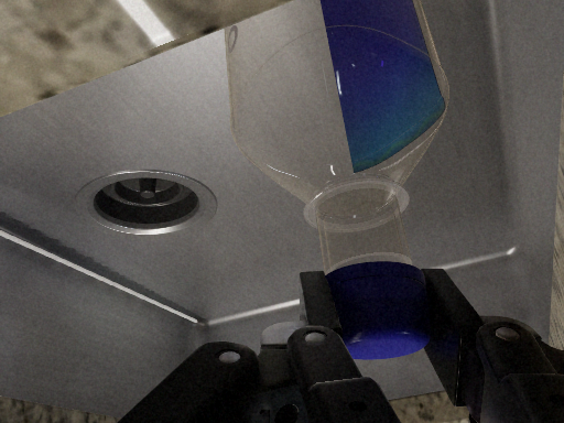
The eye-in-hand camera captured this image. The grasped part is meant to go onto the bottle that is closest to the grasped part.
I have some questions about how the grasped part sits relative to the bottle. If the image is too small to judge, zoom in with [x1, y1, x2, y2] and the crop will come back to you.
[310, 220, 460, 370]
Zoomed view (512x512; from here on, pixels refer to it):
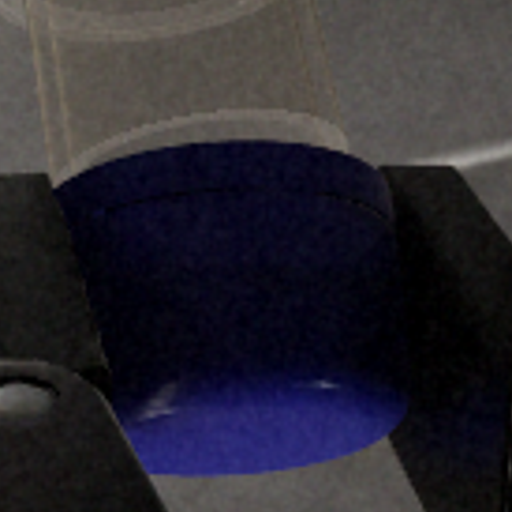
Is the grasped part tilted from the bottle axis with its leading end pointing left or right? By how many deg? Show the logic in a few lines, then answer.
Leading end at (209, 207)
10 mm back along its center line: (221, 322)
If it were straight, that would be at (231, 320)
The difference has a component of 9.1 px left
At about 12.23 px/mm, that's 9.1 / 12.23 = 0.7 mm
Its rear end leans asin(0.7 / 10) = 4° that way, so its leading end points right
Answer: Right, 4°
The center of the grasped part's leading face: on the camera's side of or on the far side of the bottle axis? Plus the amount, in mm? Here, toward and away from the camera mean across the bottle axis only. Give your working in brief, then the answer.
Leading end at (209, 207), bottle at (199, 173)
Gap along the axis ≈ 2.5 mm
Pushed straight on, it lands at (204, 180)
Its miss has a component of 7.7 px away from the camera
Scale that way ≈ 4.33 px/mm
Offset = 7.7 / 4.33 = 1.8 mm
Answer: Far side, 1.8 mm
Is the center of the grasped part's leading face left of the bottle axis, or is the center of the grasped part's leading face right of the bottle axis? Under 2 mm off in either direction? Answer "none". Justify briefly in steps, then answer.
Leading end at (209, 207), bottle at (199, 173)
Gap along the axis ≈ 2.5 mm
Pushed straight on, it lands at (204, 180)
Its miss has a component of 3.6 px right
Scale that way ≈ 11.85 px/mm
Offset = 3.6 / 11.85 = 0.3 mm
Answer: none
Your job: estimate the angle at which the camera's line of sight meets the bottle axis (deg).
69°
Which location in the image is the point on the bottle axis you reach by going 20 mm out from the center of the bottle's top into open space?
(243, 405)
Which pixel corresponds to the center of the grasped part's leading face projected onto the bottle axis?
(204, 200)
